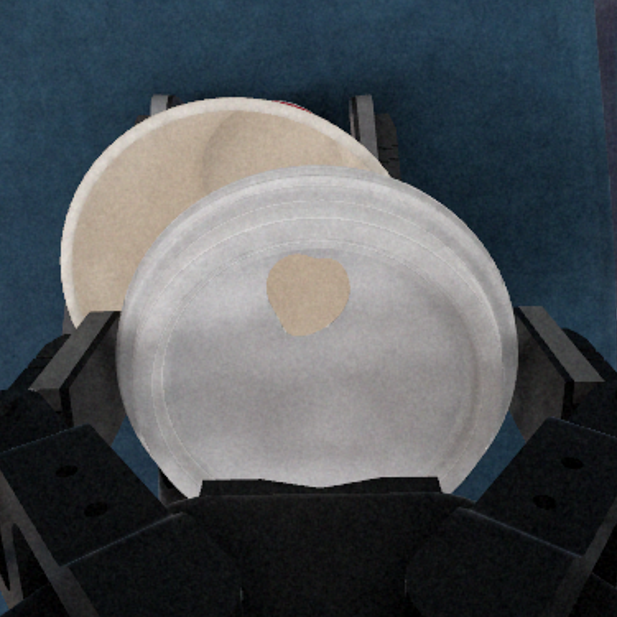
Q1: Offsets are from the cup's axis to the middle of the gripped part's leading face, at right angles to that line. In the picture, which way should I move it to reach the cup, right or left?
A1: left

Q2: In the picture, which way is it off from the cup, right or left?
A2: right

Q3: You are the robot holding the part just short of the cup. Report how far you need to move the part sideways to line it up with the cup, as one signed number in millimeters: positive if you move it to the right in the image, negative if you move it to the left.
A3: -18.5 mm

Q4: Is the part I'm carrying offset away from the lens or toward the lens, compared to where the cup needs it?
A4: It's offset away from the lens.

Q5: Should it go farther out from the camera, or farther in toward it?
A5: Farther in toward the camera, 10.2 mm.

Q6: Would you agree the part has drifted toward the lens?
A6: No
